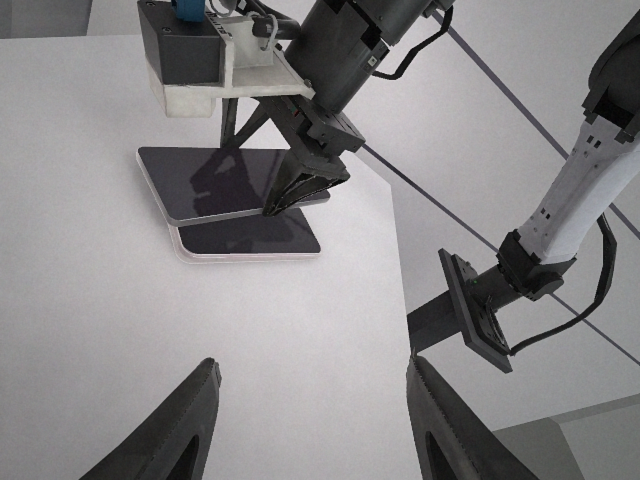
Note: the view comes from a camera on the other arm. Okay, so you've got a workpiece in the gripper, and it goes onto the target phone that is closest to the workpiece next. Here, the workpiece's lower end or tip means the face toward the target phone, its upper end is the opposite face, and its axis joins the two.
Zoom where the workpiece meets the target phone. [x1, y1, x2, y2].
[50, 20, 370, 340]
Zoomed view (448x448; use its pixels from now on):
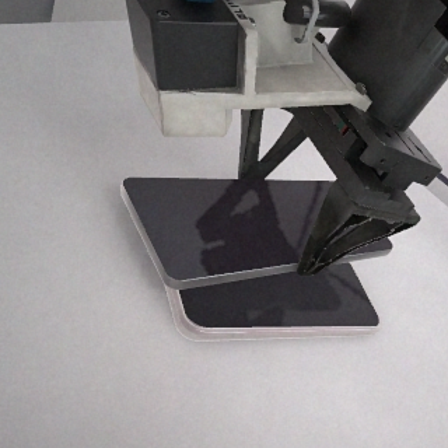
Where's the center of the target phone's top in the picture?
(287, 283)
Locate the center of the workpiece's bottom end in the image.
(276, 227)
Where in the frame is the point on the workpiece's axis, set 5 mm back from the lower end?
(279, 222)
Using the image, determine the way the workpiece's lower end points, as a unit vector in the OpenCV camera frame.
[-0.49, 0.57, 0.66]
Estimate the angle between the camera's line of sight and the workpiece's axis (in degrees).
51
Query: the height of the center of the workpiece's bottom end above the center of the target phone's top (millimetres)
17.7
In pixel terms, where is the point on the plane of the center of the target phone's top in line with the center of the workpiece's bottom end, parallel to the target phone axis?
(264, 245)
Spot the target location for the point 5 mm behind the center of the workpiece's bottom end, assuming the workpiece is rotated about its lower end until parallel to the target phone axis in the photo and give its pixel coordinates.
(280, 222)
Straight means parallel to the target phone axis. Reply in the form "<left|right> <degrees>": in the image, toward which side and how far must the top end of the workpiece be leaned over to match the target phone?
right 6
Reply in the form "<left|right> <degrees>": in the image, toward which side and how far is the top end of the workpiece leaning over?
left 6
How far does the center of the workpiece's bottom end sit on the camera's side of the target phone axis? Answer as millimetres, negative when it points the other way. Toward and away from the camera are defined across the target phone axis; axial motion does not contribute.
-20.2
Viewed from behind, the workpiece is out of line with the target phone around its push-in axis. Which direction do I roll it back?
Clockwise
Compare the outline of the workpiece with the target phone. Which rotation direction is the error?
Counterclockwise
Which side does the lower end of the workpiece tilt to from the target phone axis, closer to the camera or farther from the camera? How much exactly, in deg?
7 degrees farther
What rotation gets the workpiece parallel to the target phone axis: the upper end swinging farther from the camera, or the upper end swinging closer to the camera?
Farther
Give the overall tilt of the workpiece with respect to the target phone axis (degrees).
10
